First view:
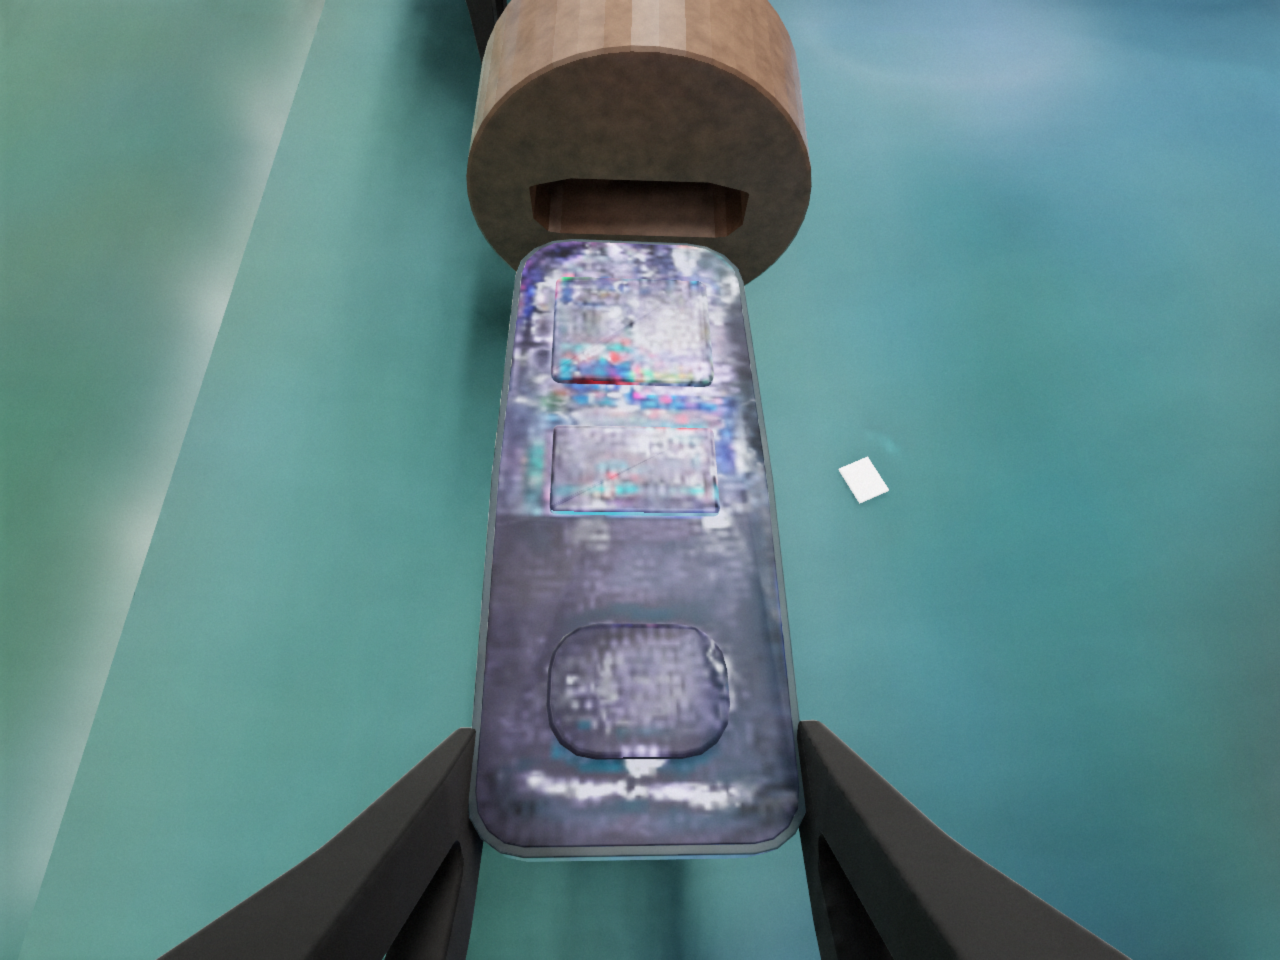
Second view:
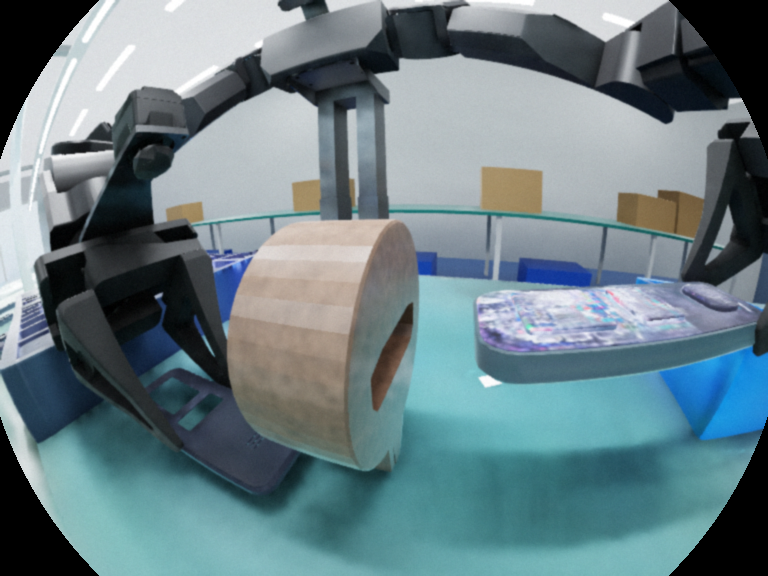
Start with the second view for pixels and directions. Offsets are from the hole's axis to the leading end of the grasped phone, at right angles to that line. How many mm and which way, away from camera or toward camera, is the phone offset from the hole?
7.1 mm toward the camera.
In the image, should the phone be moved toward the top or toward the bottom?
Bottom
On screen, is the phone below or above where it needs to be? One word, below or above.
above
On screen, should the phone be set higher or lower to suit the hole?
lower
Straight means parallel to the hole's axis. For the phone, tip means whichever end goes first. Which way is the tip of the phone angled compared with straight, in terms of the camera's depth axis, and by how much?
Away from the camera, 2°
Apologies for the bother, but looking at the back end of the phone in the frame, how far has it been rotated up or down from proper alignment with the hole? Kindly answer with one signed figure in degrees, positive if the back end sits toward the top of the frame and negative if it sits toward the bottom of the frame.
+6°
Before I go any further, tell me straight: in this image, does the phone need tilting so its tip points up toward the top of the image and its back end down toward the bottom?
Yes
